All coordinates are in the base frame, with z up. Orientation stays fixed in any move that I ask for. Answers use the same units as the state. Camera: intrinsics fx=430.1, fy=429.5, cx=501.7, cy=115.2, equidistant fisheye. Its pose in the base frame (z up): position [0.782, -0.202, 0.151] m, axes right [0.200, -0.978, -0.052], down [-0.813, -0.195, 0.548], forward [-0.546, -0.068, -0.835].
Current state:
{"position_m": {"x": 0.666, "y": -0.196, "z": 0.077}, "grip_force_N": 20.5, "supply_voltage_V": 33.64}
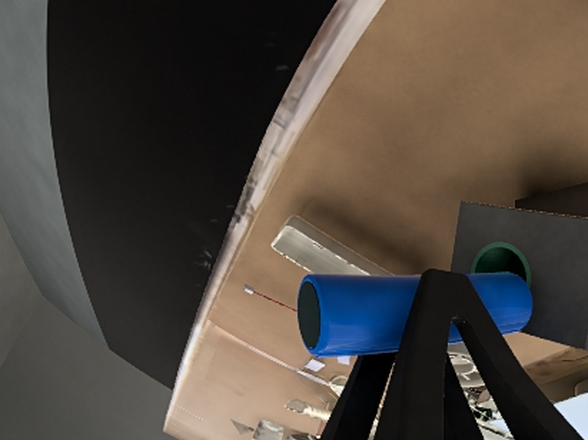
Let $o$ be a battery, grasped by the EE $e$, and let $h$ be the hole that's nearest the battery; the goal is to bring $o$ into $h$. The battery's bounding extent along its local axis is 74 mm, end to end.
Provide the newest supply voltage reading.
33.64 V
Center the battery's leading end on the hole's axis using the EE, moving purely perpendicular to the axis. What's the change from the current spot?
{"x": 0.001, "y": 0.006, "z": -0.009}
